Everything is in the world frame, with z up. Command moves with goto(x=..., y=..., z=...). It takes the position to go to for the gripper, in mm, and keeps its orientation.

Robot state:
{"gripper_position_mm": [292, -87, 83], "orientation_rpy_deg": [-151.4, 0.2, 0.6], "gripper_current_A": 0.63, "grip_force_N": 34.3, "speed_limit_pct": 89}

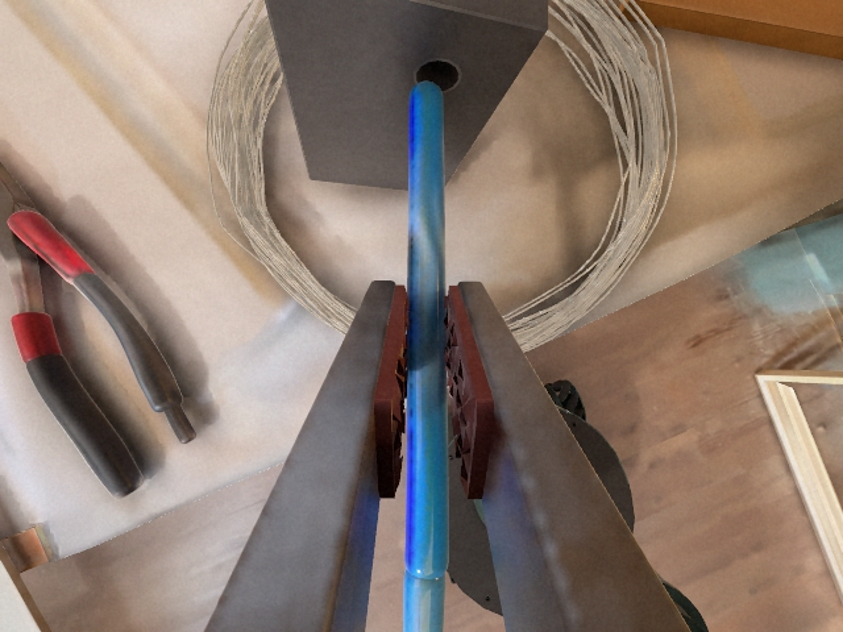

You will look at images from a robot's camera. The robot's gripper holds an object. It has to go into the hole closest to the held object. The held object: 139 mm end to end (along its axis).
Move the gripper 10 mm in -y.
goto(x=292, y=-97, z=83)
